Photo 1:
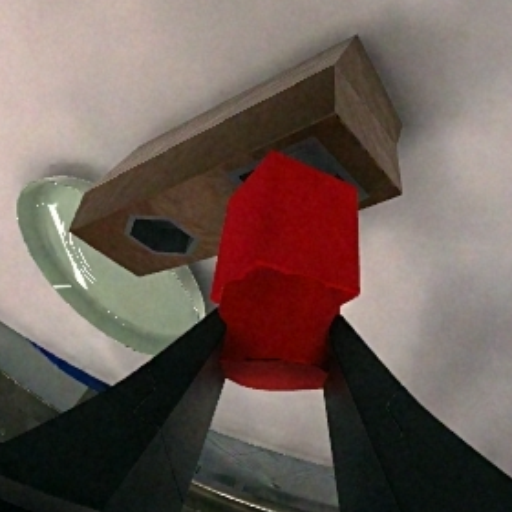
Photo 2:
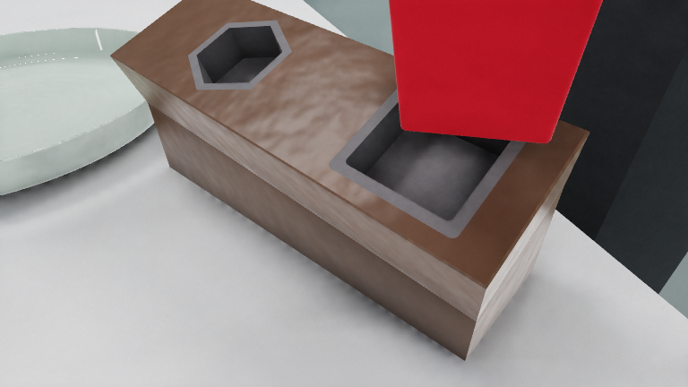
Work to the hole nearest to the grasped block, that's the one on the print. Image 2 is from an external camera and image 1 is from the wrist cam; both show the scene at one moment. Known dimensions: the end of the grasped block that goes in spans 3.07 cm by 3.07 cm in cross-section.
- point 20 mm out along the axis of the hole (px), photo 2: [428, 88]
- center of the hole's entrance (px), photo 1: [298, 186]
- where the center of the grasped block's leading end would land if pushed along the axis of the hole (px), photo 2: [474, 124]
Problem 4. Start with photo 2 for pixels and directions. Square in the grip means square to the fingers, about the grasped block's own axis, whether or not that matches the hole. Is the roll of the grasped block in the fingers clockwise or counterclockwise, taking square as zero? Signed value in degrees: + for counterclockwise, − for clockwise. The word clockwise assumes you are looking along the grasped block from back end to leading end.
-29
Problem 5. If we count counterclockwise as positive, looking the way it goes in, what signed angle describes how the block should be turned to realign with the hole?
-24°
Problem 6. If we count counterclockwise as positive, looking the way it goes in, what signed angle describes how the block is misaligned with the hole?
24°
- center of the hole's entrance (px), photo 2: [429, 146]
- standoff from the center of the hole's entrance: 14 mm
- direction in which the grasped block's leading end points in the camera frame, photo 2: [0.18, 0.52, 0.83]
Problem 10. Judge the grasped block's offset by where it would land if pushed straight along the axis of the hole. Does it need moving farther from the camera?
No.
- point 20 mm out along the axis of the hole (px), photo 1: [295, 233]
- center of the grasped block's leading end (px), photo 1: [290, 195]
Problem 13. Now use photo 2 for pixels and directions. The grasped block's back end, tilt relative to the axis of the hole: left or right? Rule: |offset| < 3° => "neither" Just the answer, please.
neither
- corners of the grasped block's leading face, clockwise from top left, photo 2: [423, 37], [554, 41], [550, 145], [399, 130]
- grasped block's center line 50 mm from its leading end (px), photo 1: [277, 345]
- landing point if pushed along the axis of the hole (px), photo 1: [293, 162]
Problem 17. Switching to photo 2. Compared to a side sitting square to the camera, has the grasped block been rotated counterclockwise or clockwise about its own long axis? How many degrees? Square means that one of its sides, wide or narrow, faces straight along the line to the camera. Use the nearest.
clockwise, 1°
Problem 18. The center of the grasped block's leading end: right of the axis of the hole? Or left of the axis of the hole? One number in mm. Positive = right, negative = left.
11
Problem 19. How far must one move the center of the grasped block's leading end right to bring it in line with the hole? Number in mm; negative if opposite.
-11
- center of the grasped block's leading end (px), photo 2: [479, 84]
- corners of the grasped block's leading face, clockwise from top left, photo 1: [272, 148], [358, 187], [305, 232], [227, 201]
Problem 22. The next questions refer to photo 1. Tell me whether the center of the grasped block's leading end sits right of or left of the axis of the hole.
left
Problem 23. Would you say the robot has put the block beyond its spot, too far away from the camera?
No
